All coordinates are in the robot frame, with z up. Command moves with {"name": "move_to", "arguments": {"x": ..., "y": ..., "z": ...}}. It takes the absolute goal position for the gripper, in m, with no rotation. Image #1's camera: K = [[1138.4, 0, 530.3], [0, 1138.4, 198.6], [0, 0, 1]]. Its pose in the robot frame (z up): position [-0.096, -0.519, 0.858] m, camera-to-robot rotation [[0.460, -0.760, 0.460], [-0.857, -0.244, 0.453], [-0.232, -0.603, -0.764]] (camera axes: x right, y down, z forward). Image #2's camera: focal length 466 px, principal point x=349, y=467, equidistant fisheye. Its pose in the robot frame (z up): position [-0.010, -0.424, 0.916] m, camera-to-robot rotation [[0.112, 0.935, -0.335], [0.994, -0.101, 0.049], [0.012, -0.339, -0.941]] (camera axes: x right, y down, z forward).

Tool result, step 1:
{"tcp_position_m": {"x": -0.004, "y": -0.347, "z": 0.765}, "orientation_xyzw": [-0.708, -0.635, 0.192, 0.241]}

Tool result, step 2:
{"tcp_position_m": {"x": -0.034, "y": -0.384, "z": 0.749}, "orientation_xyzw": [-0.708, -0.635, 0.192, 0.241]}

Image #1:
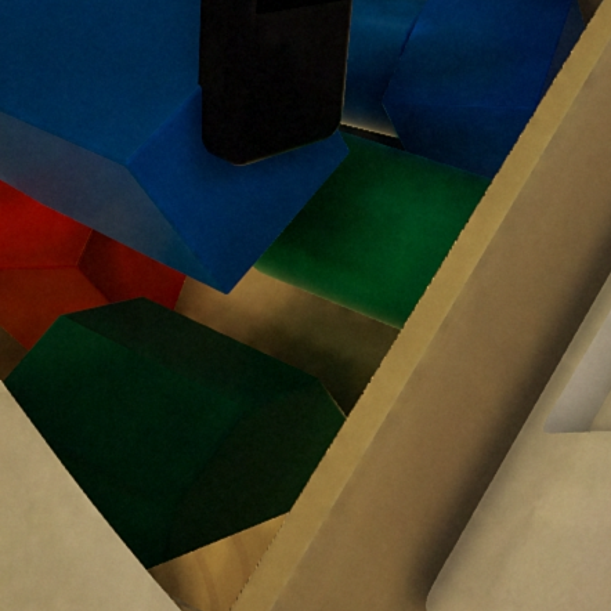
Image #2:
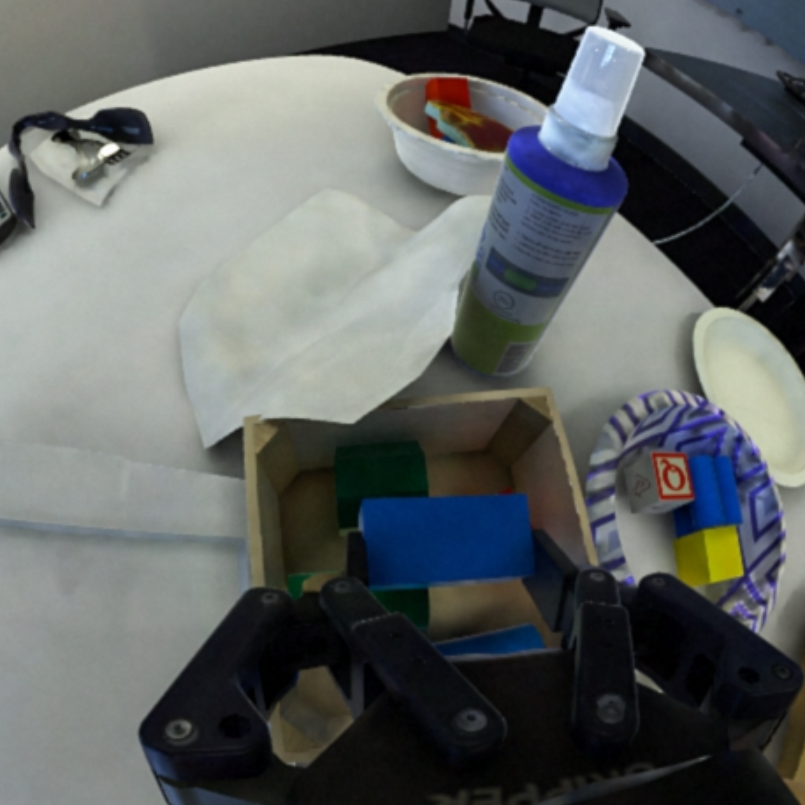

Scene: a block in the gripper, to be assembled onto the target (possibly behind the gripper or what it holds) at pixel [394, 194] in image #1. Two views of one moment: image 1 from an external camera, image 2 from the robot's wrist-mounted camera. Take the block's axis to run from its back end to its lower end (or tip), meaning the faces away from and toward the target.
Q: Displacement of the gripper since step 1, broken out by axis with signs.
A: {"x": -0.030, "y": -0.037, "z": -0.016}

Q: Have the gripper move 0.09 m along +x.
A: {"name": "move_to", "arguments": {"x": 0.056, "y": -0.384, "z": 0.749}}

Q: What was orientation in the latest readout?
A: [-0.708, -0.635, 0.192, 0.241]
